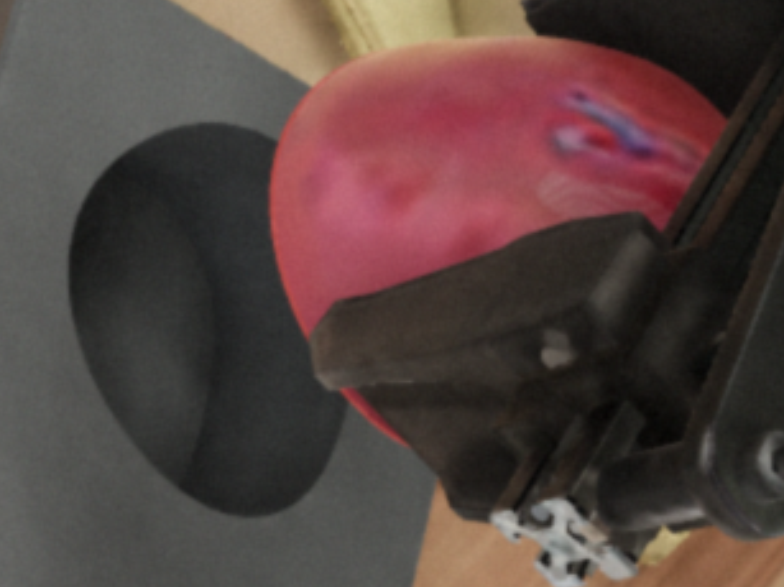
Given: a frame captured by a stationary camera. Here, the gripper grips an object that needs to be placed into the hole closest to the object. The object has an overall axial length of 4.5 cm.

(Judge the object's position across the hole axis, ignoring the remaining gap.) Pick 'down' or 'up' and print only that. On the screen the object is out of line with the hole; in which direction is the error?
up

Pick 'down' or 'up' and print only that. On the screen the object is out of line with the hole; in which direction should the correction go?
down

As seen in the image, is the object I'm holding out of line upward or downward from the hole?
upward
